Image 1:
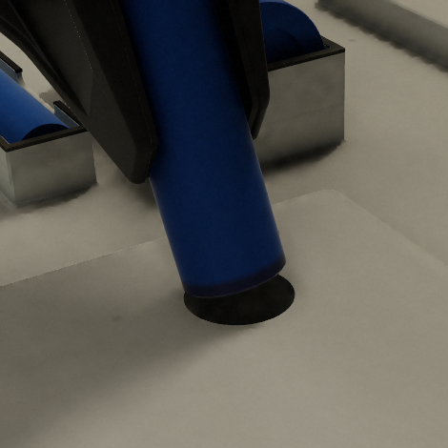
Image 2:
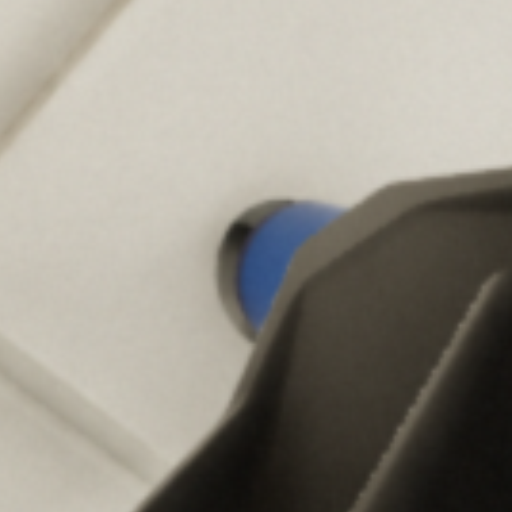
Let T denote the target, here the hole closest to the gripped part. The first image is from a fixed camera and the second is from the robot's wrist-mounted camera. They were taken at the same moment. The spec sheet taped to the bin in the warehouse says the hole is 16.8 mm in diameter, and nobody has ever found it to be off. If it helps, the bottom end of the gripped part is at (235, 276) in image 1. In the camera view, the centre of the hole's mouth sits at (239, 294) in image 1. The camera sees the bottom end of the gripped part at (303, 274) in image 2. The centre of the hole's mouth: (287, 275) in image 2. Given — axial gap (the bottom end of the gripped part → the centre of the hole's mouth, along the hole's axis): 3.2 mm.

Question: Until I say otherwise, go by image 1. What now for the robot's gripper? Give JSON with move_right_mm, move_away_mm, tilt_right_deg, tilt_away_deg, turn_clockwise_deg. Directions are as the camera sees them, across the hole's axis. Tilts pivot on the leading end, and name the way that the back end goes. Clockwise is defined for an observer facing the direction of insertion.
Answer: {"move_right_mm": 0.4, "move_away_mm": 0.0, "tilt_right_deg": 13, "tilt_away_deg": -11, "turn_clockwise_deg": 0}
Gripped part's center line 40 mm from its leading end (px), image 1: (159, 16)
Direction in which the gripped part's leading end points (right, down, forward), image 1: [0.28, 0.88, 0.38]
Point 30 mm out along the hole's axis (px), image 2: (440, 226)
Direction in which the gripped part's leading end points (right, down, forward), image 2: [-0.47, -0.02, 0.88]
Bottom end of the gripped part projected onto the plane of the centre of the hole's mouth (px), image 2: (289, 279)
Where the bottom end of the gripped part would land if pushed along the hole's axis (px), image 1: (236, 295)
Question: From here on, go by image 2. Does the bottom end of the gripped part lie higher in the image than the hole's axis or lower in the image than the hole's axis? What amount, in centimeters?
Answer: Lower, 0.04 cm
